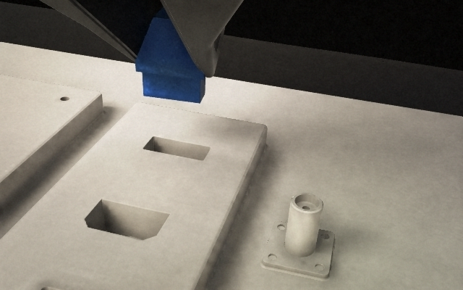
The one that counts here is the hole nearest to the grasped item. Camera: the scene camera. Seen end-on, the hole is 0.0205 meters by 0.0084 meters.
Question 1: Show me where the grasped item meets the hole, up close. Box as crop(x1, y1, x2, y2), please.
crop(80, 0, 260, 180)
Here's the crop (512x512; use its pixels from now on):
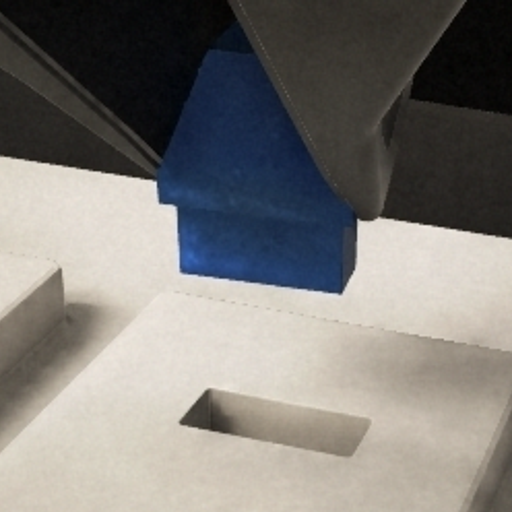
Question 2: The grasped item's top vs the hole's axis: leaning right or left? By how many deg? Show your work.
Lower end at (268, 270)
20 mm back along its center line: (266, 93)
If it were straight, that would be at (266, 90)
The difference has a component of 0.2 px right
At about 10.1 px/mm, that's 0.2 / 10.1 = 0.0 mm
Its top leans asin(0.0 / 20) = 0° that way
=> 0°
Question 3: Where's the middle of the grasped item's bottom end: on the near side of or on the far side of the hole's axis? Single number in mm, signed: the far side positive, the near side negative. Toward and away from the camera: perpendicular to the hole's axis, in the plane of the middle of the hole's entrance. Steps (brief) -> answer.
Lower end at (268, 270), hole at (276, 420)
Gap along the axis ≈ 18.1 mm
Pushed straight in, it lands at (270, 413)
Its miss has a component of 7.4 px to the far side
Scale that way ≈ 4.71 px/mm
Offset = 7.4 / 4.71 = 1.6 mm
=> 1.6
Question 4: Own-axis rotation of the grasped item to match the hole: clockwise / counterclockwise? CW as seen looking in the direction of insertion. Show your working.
Across its lower end, its midline runs from (189, 259) to (349, 281)
Matched to the hole, that would run from (192, 256) to (347, 284)
So it's rolled about 5° counterclockwise
=> Clockwise
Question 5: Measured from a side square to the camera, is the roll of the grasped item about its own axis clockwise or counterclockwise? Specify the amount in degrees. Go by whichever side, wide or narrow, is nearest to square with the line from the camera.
Clockwise, 16°
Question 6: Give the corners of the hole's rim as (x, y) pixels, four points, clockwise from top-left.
(207, 386), (374, 418), (351, 457), (177, 423)
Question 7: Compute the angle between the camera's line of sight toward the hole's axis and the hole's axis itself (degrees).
58°
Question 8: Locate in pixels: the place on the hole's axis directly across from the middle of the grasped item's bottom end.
(275, 276)
